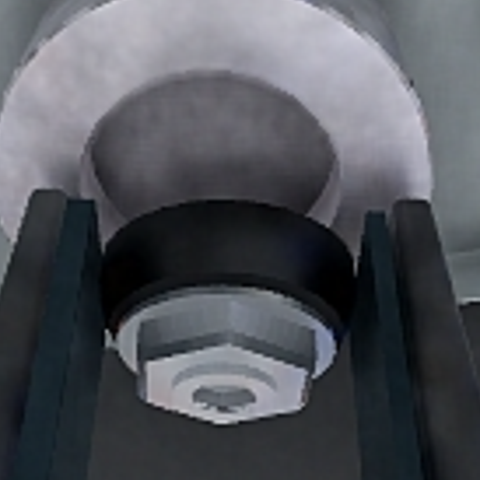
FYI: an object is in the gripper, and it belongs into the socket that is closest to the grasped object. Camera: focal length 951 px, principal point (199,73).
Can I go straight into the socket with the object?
Not yet. Swing the object's tail end 21° toward the viewer, pivoting on its leading end. Move the object 2.6 mm to the left and 6.1 mm toward the viewer. Then push it straight in.

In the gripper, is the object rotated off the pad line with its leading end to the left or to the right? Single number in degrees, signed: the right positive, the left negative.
0

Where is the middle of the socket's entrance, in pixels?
(209,188)

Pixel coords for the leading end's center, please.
(227,274)

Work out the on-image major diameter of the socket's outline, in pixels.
261 px

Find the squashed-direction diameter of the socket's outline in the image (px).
221 px

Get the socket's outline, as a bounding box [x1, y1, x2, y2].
[79, 70, 339, 292]

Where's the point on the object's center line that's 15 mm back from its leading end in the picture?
(224,397)

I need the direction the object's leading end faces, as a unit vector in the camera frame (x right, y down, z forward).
[0.04, -0.73, 0.68]

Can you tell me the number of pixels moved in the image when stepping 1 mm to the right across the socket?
8.2

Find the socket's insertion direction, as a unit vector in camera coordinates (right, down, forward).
[0.04, -0.43, 0.90]

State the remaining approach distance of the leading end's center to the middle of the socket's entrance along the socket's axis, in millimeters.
8.7 mm

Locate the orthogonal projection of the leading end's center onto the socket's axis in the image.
(206,229)

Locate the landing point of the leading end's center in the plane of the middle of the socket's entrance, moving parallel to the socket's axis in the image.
(228,230)
